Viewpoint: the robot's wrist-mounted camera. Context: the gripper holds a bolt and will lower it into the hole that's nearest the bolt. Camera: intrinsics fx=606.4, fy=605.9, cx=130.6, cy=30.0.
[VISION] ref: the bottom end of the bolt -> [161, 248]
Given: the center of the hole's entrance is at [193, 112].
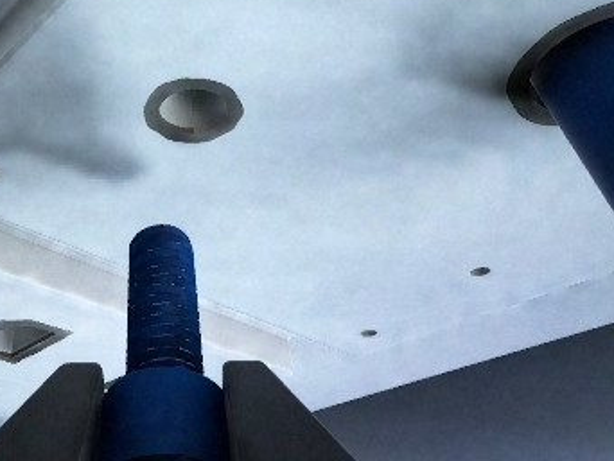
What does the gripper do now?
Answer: Tilt the bolt's rear end 16.6° away from the camera, pivoting on its leading end. Move the bolt 5 mm right and 13 mm toward the camera. Then slide it straight in.
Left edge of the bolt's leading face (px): [128, 249]
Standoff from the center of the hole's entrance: 12 mm
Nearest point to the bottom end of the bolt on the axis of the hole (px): [199, 191]
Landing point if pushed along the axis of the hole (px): [159, 171]
